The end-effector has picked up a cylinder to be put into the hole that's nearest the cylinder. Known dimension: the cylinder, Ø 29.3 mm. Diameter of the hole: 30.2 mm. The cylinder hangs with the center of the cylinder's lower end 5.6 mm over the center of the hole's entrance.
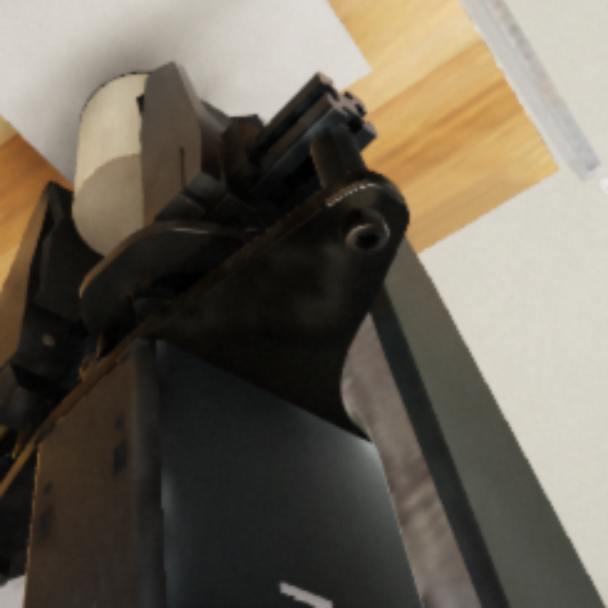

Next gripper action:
Tilt the cylinder's back end 3° right, pivoting on its leading end. Shift the cylinder 3.1 mm away from the camera. Then slide it straight in.
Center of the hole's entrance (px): x=142, y=126
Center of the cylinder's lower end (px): x=144, y=128
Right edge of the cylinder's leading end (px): x=208, y=121
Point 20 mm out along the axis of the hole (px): x=150, y=177
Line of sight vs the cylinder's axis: 33°
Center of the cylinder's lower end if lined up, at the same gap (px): x=144, y=139
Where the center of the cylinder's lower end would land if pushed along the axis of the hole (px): x=142, y=115
